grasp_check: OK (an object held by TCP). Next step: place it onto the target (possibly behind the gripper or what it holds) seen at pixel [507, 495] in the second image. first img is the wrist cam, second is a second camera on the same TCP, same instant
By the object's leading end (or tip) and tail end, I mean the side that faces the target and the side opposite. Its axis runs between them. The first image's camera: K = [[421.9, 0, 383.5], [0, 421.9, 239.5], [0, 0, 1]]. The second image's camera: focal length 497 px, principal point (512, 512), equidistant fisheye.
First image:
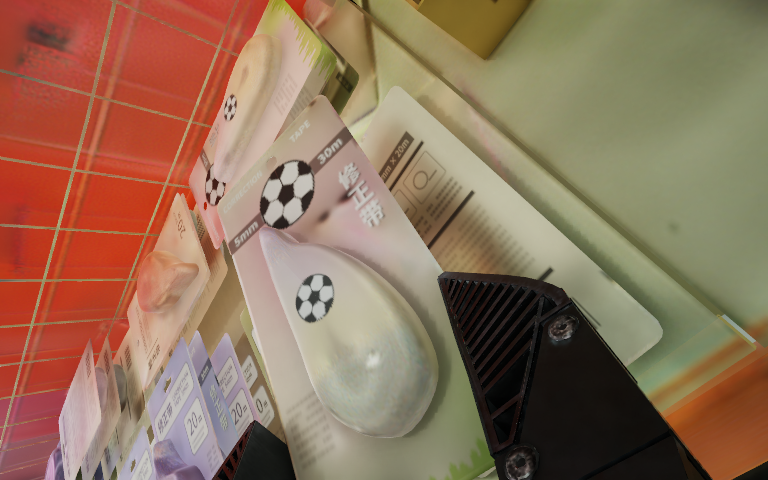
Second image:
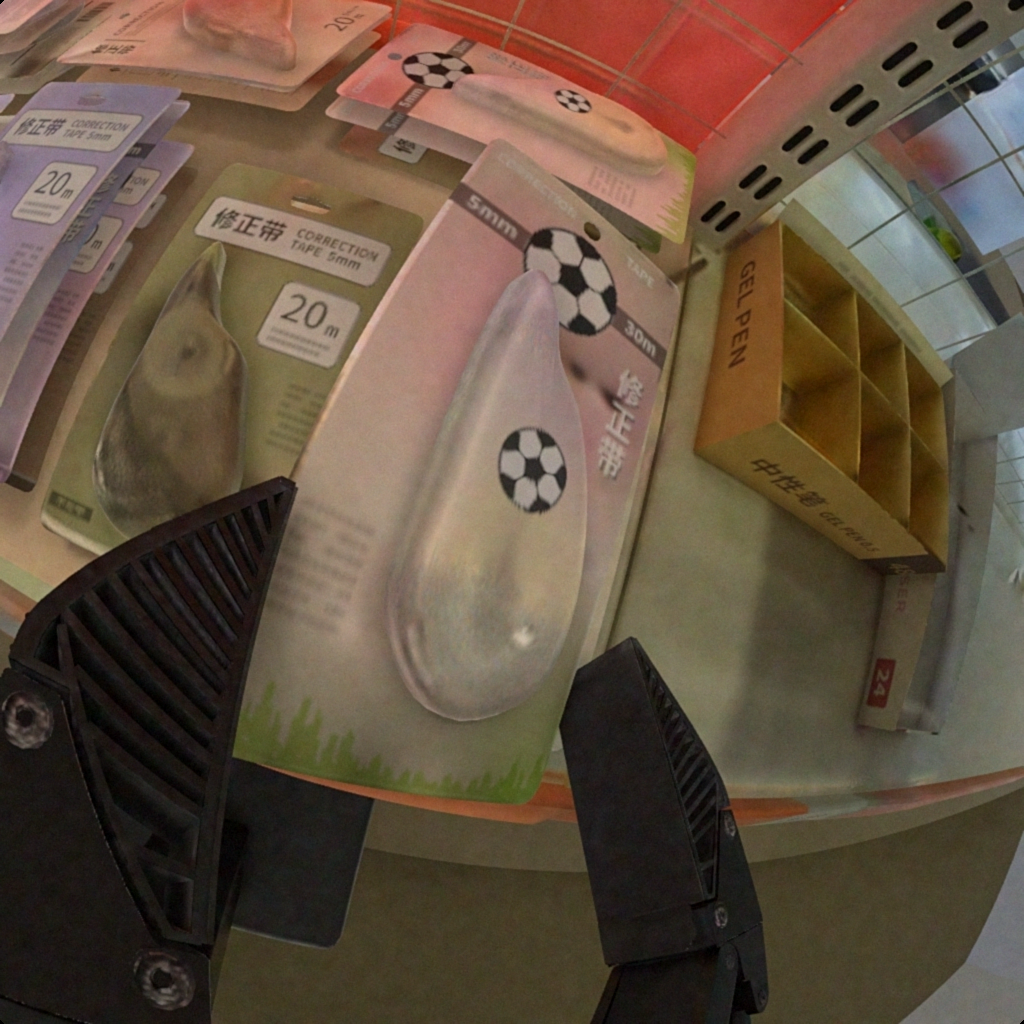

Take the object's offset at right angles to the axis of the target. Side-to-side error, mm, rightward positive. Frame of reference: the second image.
-15.3 mm
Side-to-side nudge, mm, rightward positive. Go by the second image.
15.3 mm
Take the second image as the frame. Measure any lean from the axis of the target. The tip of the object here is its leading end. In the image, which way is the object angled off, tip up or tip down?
Tip up
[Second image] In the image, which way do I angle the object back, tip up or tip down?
Tip down
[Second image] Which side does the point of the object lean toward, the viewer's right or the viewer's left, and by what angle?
The viewer's left, 17.0°
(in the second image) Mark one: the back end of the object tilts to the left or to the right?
right
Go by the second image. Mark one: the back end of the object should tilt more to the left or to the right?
left
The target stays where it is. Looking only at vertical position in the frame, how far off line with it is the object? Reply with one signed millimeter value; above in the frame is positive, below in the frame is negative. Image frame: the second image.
+6.0 mm
